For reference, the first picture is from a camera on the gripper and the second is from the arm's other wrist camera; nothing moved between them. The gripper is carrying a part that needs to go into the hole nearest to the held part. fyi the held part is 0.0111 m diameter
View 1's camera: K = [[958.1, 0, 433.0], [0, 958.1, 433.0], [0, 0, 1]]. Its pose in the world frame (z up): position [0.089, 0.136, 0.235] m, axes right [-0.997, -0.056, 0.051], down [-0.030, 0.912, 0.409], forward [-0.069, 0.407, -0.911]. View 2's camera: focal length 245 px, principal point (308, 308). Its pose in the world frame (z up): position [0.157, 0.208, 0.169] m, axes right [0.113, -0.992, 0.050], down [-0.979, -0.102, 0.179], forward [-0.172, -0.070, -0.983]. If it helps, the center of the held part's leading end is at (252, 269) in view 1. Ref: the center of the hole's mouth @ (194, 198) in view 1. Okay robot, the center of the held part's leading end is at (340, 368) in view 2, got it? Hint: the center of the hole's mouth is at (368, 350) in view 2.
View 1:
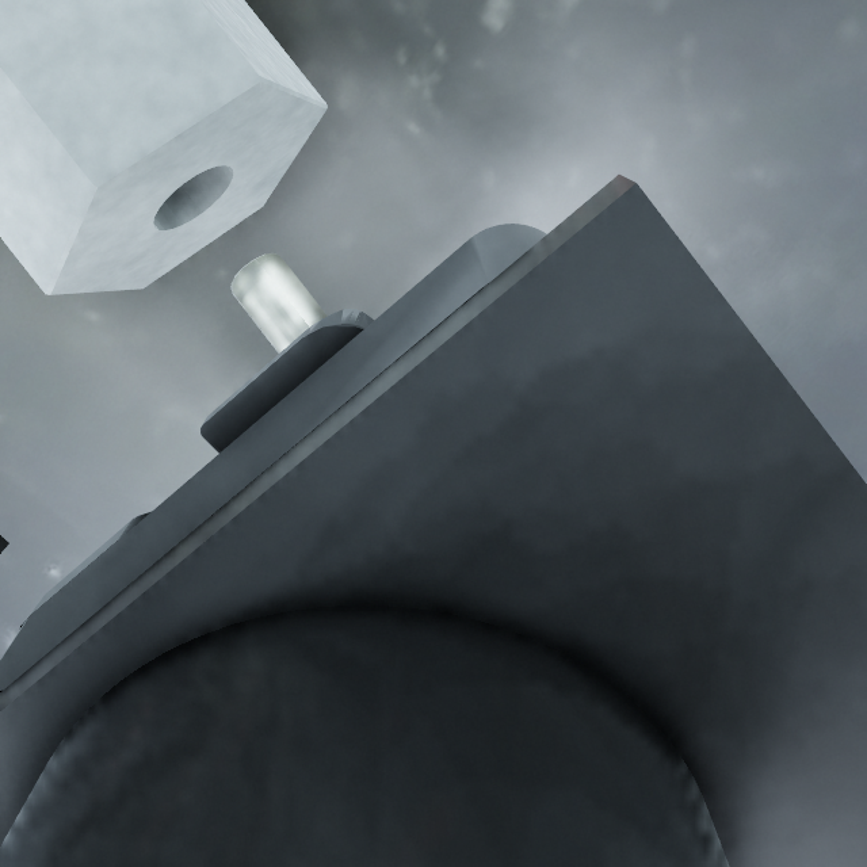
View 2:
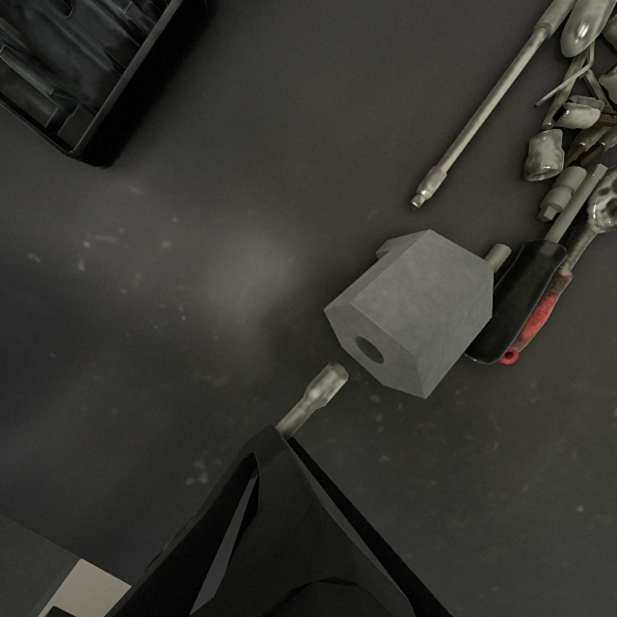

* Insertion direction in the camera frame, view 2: [0.73, -0.62, 0.29]

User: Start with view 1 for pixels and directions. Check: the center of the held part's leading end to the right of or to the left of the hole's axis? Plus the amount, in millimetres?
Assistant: 0 mm

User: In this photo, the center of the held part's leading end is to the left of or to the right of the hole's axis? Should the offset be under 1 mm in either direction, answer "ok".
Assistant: ok
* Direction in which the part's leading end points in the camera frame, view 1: [-0.61, -0.78, 0.08]

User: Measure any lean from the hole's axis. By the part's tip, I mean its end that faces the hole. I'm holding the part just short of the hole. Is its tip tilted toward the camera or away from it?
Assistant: Away from the camera.

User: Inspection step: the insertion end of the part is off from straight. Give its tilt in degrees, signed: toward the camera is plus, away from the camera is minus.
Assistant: -4°
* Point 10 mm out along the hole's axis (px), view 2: (354, 364)
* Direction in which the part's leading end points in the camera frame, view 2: [0.69, -0.63, 0.35]
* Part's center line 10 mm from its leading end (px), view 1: (285, 312)
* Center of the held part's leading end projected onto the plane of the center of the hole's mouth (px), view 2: (361, 347)
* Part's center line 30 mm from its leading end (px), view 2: (294, 419)

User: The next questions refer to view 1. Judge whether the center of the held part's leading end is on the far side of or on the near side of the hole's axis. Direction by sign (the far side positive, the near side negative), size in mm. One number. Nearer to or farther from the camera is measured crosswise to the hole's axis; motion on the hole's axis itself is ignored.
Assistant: 5

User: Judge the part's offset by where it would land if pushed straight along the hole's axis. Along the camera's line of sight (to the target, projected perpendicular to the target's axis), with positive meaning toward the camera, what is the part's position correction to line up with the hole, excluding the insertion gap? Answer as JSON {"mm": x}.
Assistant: {"mm": 5}

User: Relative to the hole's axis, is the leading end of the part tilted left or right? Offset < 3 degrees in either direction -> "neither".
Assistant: neither
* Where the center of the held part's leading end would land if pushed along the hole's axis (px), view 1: (201, 205)

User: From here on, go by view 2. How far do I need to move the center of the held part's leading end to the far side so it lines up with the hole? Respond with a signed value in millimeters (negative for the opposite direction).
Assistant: -4

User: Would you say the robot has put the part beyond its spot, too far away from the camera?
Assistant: Yes
